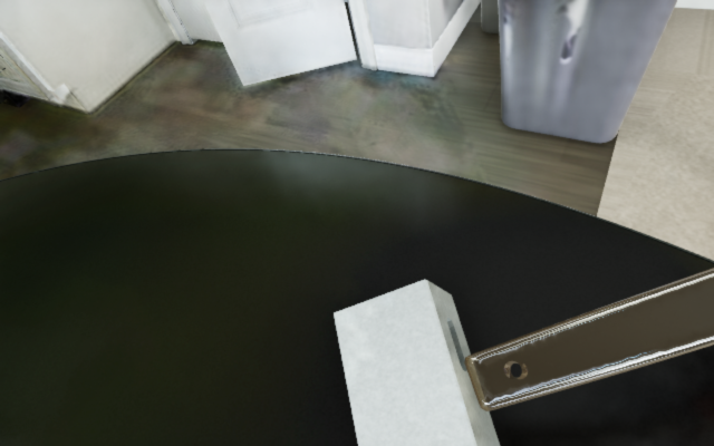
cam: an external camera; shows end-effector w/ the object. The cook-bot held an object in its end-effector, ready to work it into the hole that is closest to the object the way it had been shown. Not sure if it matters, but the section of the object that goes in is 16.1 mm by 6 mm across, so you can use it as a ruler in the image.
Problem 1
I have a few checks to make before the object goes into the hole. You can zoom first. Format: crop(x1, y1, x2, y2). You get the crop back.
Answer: crop(350, 166, 630, 446)
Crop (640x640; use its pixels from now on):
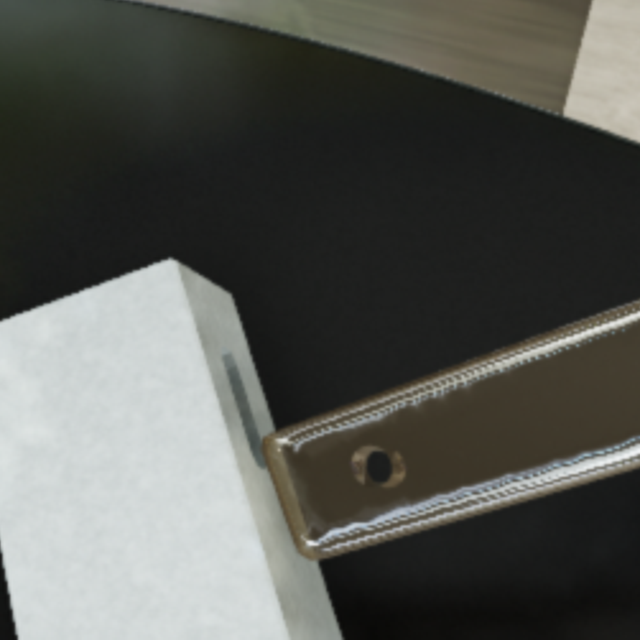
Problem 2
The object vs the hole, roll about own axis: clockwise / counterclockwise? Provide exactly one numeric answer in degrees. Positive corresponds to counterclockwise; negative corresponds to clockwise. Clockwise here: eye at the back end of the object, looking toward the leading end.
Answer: -1
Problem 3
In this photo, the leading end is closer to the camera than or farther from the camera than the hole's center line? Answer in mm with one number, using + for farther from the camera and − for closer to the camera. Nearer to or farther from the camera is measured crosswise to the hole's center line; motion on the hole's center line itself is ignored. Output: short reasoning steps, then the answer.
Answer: Leading end at (280, 499), hole at (243, 406)
Gap along the axis ≈ 1.9 mm
Pushed straight in, it lands at (266, 503)
Its miss has a component of 9.1 px closer to the camera
Scale that way ≈ 1.82 px/mm
Offset = 9.1 / 1.82 = 5.0 mm
So: -5.0
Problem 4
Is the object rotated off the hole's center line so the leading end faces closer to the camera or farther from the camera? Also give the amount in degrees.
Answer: Farther, 7°
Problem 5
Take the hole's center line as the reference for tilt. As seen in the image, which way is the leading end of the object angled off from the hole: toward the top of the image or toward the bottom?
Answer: bottom
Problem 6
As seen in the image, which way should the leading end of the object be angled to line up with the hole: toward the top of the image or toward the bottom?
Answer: top
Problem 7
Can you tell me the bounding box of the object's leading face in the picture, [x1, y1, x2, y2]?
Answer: [253, 439, 307, 562]
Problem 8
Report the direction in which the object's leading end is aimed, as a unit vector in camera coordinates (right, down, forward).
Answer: [-0.78, 0.46, 0.43]
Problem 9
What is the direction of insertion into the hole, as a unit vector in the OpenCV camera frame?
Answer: [-0.86, 0.38, 0.34]
